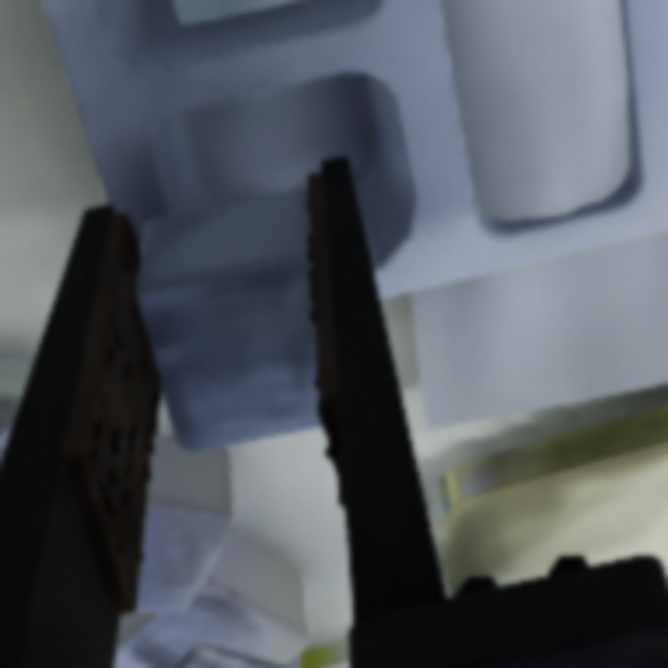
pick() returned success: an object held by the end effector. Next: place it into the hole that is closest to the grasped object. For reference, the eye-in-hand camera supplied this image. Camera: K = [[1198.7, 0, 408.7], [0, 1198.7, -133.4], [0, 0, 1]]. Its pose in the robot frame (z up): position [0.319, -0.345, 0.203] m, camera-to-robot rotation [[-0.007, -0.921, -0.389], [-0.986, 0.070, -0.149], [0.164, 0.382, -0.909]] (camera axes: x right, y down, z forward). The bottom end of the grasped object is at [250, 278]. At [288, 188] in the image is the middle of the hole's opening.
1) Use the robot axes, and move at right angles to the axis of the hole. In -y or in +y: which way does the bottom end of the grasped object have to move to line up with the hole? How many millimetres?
-y, 7 mm

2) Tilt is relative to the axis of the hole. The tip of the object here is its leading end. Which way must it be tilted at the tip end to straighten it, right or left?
left

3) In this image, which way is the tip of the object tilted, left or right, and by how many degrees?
Right, 3.0 degrees

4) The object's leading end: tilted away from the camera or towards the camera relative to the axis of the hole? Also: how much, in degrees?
Away, 0.6°

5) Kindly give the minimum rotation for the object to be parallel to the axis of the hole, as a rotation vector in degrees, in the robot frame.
[3, -1, 0]

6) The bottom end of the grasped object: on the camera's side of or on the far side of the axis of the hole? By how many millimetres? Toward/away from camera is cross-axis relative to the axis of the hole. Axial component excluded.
Far side, 14 mm

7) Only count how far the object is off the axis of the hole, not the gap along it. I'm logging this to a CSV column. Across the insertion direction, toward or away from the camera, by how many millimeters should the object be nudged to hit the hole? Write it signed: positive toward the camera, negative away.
14

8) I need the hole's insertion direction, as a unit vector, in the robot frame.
[0.00, 0.00, -1.00]

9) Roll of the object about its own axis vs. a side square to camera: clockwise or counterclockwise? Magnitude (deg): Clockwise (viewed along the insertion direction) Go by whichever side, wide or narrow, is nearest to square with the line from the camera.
Counterclockwise, 11.8°

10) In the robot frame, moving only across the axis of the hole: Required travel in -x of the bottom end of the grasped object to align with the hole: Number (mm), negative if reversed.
-14

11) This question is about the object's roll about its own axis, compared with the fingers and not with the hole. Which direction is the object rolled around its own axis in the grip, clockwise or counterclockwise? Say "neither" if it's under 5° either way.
neither

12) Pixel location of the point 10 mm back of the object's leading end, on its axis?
[249, 324]

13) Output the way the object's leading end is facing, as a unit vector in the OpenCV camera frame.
[-0.11, -0.38, 0.92]

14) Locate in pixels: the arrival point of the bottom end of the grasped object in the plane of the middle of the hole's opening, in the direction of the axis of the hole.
[249, 266]
